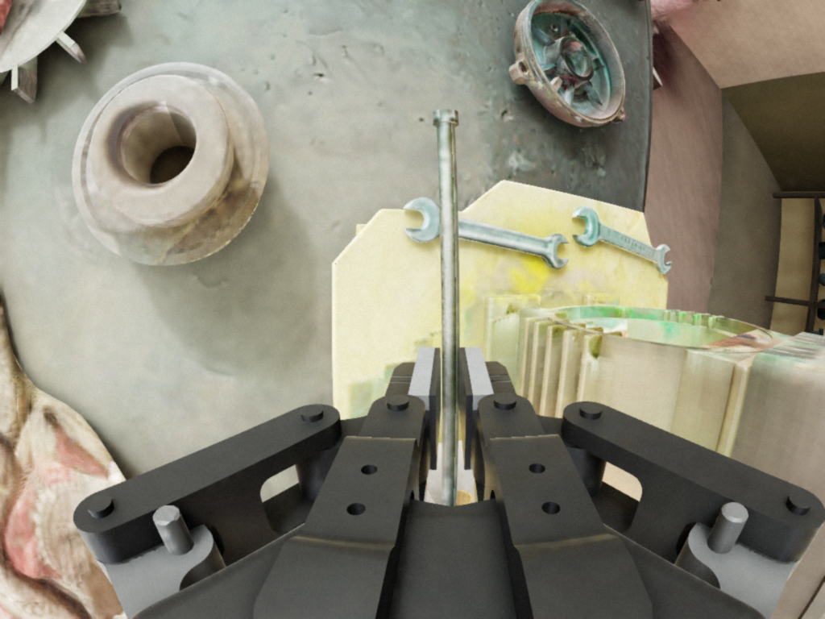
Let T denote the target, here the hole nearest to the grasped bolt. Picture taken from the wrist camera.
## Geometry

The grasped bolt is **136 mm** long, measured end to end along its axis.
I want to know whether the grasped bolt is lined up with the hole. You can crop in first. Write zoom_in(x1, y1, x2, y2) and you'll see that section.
zoom_in(370, 420, 490, 540)
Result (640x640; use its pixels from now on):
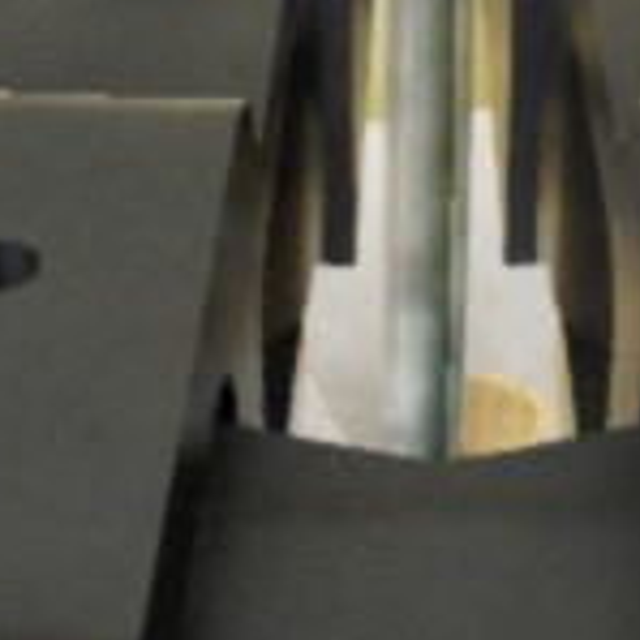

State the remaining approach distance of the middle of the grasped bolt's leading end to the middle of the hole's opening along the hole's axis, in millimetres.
1.7 mm

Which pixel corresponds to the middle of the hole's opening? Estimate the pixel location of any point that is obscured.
(468, 415)

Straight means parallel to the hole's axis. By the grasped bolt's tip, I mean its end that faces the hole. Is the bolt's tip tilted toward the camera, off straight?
No.

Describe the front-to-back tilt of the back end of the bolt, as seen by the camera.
Leaning toward the camera

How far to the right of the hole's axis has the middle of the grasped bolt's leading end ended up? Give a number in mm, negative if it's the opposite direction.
-3.2

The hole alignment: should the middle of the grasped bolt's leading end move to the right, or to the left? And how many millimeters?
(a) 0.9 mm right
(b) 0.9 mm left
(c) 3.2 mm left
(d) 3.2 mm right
d

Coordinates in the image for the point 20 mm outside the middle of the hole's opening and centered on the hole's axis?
(485, 181)

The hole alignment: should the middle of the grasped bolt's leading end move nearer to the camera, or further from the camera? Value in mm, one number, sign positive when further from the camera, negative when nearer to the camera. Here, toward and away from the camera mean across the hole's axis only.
6.1

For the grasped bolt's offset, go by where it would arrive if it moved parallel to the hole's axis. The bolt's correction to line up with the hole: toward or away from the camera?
Away

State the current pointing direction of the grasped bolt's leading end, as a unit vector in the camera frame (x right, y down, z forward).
[0.02, 0.99, 0.16]

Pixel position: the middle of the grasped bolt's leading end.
(422, 440)

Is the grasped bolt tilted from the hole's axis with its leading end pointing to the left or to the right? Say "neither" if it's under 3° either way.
neither

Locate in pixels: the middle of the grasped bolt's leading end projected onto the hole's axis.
(469, 397)

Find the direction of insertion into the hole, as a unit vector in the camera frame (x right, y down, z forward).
[-0.02, 0.99, 0.13]
